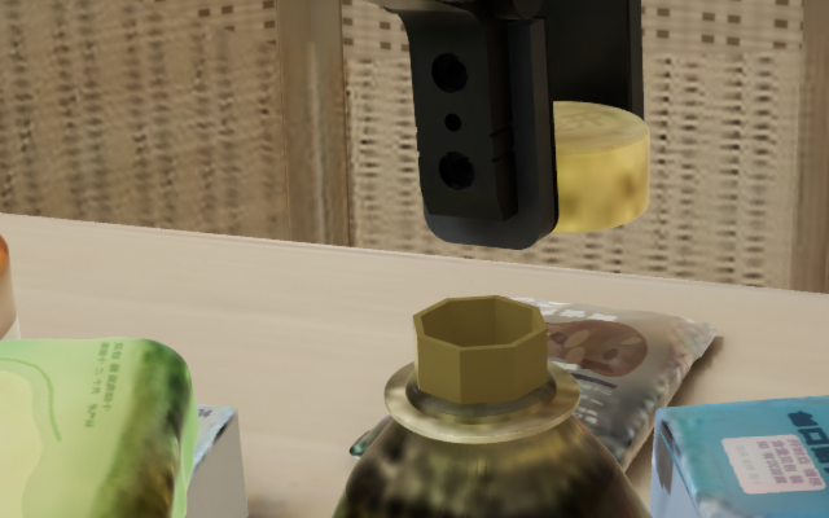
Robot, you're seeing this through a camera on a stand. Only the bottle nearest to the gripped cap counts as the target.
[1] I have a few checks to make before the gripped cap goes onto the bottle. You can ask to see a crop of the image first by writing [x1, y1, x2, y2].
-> [310, 0, 820, 510]
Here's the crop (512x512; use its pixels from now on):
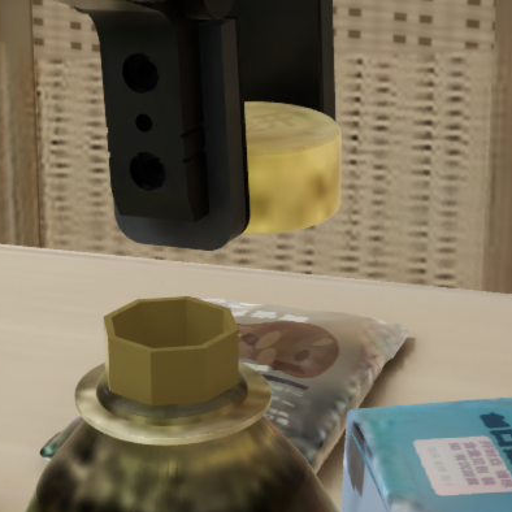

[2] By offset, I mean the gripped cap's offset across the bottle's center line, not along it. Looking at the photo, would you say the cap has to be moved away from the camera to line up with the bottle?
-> Yes

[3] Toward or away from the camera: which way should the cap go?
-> Away from the camera

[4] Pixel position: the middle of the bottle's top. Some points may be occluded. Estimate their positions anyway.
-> (169, 323)

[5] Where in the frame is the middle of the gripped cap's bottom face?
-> (253, 205)

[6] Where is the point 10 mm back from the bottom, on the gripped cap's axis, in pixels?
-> (255, 150)

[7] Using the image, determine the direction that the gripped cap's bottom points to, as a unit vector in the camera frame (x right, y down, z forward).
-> [0.00, 0.93, 0.37]

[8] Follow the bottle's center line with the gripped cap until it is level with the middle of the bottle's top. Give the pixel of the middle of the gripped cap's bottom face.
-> (253, 325)

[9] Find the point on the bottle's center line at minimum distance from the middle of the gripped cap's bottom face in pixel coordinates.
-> (167, 203)

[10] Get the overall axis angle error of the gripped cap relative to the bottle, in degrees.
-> 2 deg

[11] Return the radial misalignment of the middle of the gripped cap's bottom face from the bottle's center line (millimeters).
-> 14.9 mm
